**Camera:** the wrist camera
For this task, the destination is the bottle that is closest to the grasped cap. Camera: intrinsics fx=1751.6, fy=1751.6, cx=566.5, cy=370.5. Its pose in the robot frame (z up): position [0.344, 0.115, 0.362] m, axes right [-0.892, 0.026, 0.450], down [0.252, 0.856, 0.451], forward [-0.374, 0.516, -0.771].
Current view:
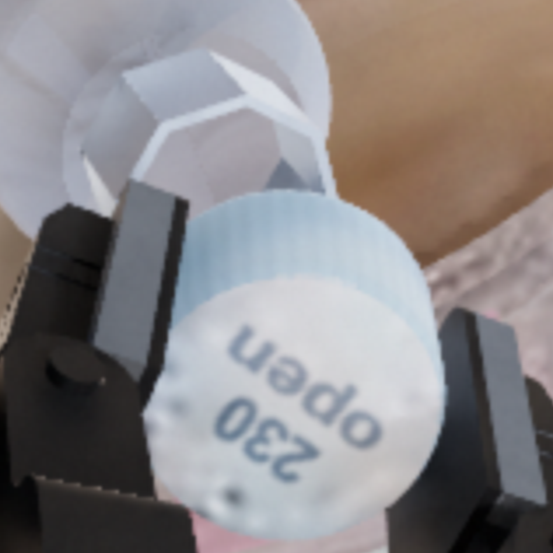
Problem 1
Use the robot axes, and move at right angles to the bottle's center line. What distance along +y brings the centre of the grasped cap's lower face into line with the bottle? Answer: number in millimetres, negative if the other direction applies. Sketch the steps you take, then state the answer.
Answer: Move right ≈ 0.7 mm, along [-1.00, 0.03, 0.00]
Move down in the image ≈ -6.4 mm, along [0.03, 1.00, 0.00]
y: 0.7 × 0.03 + -6.4 × 1.0 = -6.4 mm
Answer: -6.4
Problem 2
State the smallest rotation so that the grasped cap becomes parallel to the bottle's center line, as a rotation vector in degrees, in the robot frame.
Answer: [-4, -17, 0]
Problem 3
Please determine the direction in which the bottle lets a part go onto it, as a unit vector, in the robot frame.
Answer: [0.00, 0.00, -1.00]
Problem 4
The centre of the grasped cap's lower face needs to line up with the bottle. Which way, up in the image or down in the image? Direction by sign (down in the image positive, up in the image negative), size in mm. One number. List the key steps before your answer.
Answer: Leading end at x=285, y=324, bottle at x=231, y=205
Gap along the axis ≈ 20.6 mm
Pushed straight on, it lands at x=231, y=253
Its miss has a component of 47.2 px down in the image
Scale that way ≈ 7.33 px/mm
Offset = 47.2 / 7.33 = 6.4 mm
Answer: -6.4
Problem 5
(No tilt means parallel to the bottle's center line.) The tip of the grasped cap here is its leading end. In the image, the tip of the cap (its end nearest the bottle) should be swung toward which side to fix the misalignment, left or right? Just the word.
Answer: left
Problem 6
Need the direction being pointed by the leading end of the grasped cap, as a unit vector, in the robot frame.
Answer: [-0.29, 0.07, -0.96]
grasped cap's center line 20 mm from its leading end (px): x=291, y=404
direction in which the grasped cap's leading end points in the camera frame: [-0.17, -0.44, 0.88]
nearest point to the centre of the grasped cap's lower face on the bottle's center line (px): x=286, y=273
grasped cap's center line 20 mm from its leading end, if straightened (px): x=346, y=404
